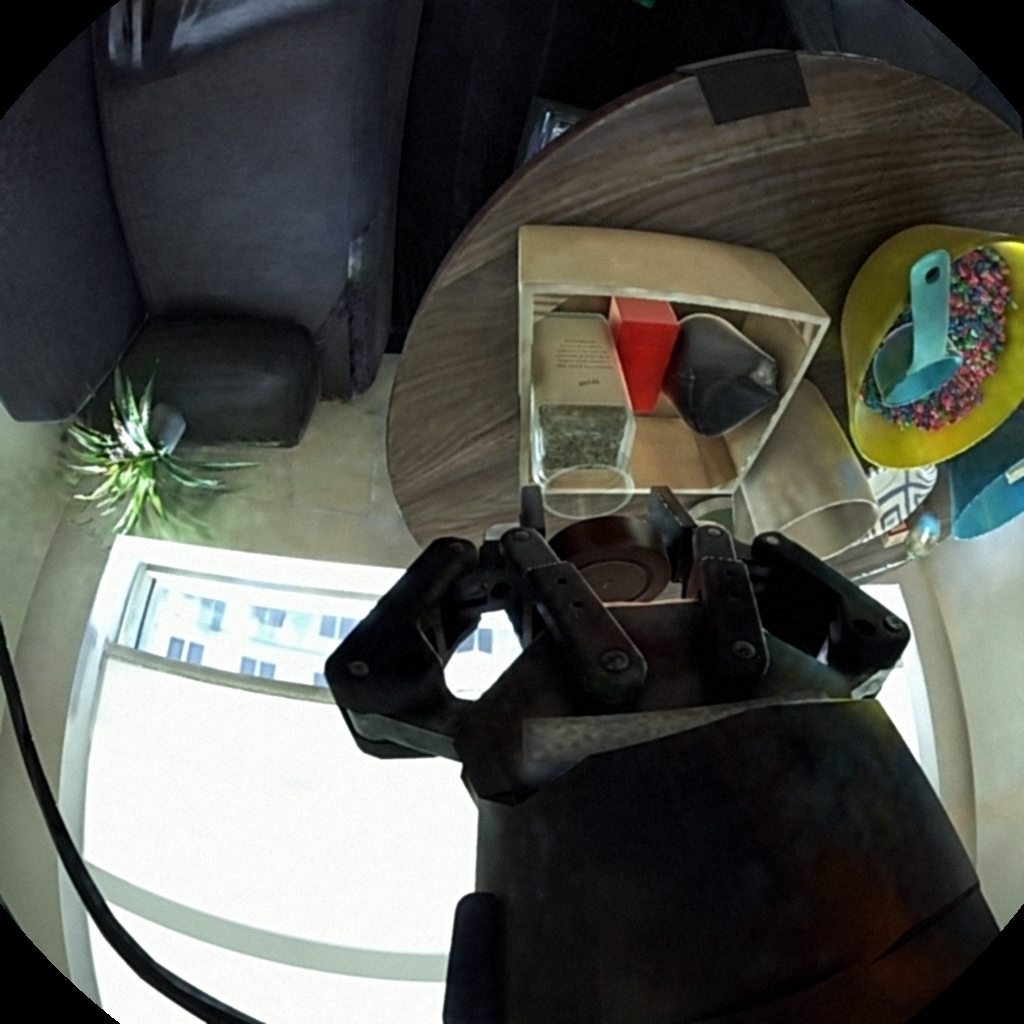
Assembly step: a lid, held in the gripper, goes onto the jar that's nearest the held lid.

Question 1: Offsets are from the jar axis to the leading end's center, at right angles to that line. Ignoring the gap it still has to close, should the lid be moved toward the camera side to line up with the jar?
No
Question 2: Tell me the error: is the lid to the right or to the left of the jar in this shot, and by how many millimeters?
To the right, 3 millimeters
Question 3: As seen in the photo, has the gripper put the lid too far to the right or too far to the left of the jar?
It has put it too far to the right.
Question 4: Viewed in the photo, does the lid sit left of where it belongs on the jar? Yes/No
No
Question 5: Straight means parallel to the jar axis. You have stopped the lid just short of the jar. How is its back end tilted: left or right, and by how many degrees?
Right, 2°
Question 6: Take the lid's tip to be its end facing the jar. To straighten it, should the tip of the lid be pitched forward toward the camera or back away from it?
The tip should be pitched forward toward the camera.
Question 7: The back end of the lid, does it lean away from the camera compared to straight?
No
